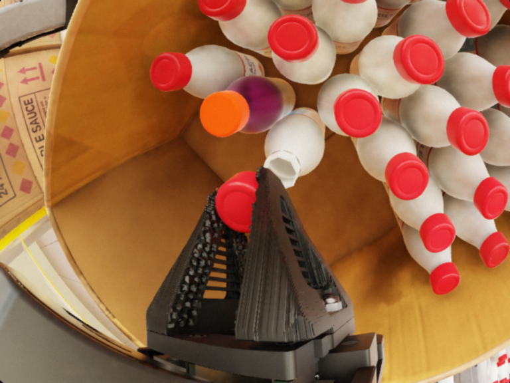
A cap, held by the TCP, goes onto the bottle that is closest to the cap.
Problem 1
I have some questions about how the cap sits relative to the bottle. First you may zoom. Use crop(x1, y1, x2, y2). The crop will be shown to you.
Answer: crop(190, 150, 300, 260)
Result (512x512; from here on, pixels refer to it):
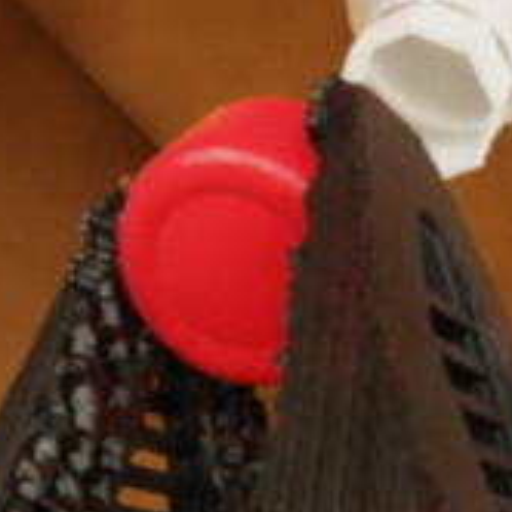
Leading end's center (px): [281, 220]
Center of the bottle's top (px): [417, 107]
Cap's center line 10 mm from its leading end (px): [247, 257]
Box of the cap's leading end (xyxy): [168, 97, 405, 332]
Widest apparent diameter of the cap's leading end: 255 px
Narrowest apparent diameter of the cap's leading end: 215 px
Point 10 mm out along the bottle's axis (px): [400, 136]
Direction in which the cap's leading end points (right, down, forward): [0.34, -0.37, 0.86]
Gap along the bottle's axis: 30.1 mm
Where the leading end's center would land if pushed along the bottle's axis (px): [351, 118]
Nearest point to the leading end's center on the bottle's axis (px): [360, 209]
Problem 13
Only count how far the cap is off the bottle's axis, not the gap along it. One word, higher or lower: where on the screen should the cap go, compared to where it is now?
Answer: higher
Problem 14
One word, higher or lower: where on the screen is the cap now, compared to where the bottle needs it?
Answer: lower
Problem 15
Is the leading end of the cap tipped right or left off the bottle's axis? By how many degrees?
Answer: 2.3° right
